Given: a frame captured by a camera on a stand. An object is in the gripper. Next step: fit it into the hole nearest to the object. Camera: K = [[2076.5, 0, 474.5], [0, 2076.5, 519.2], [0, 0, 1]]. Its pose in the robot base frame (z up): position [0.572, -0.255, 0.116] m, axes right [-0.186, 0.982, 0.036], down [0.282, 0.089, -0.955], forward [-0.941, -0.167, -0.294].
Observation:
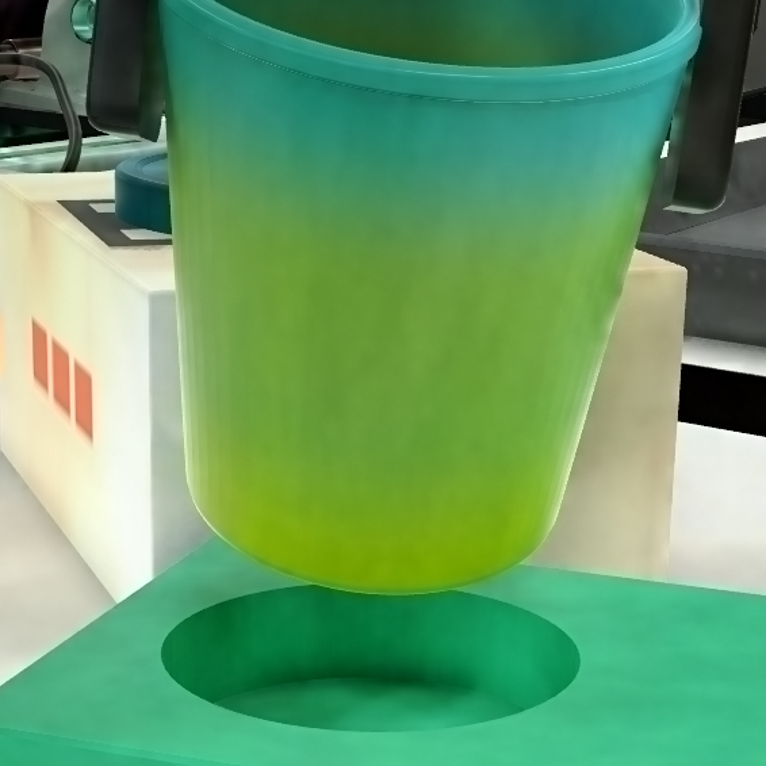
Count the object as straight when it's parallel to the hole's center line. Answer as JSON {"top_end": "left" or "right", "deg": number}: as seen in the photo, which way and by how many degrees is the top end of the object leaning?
{"top_end": "right", "deg": 4}

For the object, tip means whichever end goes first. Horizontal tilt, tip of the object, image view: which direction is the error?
Left

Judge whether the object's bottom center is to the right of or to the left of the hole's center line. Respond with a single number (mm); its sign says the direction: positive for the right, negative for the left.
-0.4

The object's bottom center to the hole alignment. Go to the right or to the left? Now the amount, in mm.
right, 0.4 mm

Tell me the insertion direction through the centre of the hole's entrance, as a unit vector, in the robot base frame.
[0.00, 0.00, -1.00]

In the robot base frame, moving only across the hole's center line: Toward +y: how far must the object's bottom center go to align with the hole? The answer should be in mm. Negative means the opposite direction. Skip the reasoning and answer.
2.0

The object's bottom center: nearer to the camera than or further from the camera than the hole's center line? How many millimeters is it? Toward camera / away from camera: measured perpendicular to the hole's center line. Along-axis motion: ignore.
further, 7.4 mm

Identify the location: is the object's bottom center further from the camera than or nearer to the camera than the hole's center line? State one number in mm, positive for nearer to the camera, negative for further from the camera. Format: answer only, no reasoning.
-7.4

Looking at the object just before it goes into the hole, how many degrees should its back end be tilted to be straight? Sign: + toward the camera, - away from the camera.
-16°

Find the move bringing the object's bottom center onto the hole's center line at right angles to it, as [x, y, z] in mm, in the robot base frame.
[7.1, 2.0, 0.0]
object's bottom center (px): (372, 494)
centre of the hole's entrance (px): (371, 650)
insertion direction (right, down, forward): [-0.04, 0.96, 0.29]
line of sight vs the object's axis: 57 deg
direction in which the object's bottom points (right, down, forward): [-0.12, 0.83, 0.55]
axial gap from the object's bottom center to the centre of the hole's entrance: 20.3 mm
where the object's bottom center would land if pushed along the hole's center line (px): (369, 631)
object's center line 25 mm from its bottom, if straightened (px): (376, 317)
